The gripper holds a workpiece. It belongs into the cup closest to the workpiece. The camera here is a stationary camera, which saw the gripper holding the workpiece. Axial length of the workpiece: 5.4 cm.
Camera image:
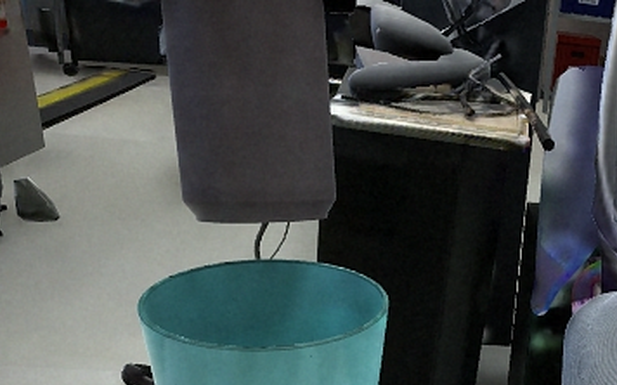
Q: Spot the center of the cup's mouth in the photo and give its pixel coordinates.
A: [269, 299]
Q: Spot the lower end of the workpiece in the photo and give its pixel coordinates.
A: [263, 219]
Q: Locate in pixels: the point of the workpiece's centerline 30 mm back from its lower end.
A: [249, 55]
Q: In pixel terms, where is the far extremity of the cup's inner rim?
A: [267, 259]
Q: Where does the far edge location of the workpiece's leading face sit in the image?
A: [264, 215]
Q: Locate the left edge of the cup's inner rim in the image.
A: [144, 301]
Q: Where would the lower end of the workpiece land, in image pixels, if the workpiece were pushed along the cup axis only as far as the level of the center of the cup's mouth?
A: [267, 300]
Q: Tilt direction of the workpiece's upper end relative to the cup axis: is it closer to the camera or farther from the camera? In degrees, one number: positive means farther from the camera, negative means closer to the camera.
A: 14.4
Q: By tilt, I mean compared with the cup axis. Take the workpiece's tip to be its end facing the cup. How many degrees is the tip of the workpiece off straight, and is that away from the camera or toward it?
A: 14.4°, toward the camera
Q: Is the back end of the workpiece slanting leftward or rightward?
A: It slants leftward.
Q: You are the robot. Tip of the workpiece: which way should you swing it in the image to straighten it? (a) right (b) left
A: b
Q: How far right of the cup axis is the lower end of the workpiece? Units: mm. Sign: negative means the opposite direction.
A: -0.4
